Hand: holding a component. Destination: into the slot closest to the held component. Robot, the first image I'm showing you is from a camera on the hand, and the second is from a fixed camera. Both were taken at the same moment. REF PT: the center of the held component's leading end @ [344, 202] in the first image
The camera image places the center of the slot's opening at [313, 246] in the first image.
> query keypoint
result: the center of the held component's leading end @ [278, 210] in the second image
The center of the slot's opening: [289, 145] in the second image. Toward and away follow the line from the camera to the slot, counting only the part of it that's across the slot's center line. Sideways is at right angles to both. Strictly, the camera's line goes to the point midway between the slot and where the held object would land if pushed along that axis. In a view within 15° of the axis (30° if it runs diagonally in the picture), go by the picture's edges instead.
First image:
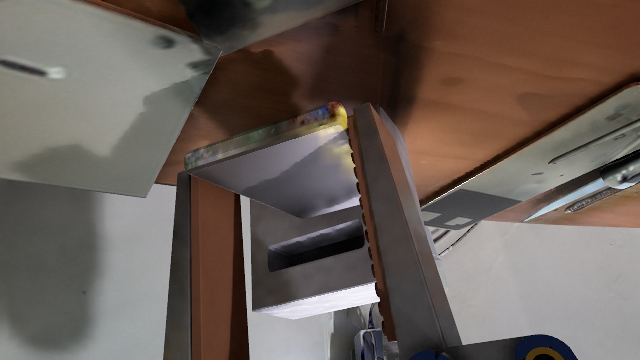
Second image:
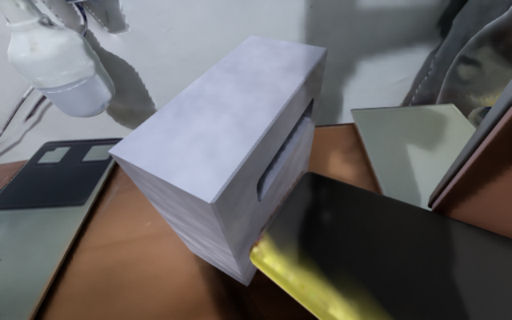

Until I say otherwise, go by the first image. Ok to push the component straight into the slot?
Not yet. Tilt the component's tail end 9° away from the camera, pivoting on its leading end. Move the component 21.6 mm down in the image and 5.7 mm away from the camera. Then slide it straight in.
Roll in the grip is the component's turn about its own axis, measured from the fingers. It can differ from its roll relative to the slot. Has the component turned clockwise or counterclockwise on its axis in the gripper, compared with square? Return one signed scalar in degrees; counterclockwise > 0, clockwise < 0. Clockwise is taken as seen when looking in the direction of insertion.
0
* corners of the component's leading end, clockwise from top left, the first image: [301, 205], [387, 181], [390, 197], [303, 220]
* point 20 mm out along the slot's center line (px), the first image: [285, 233]
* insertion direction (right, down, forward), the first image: [0.50, 0.37, 0.78]
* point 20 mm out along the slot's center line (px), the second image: [346, 164]
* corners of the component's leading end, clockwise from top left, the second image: [304, 168], [304, 179], [248, 260], [244, 252]
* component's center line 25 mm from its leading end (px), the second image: [352, 249]
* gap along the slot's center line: 5.2 mm
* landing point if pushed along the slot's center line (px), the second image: [265, 204]
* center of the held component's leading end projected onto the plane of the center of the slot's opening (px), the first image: [349, 206]
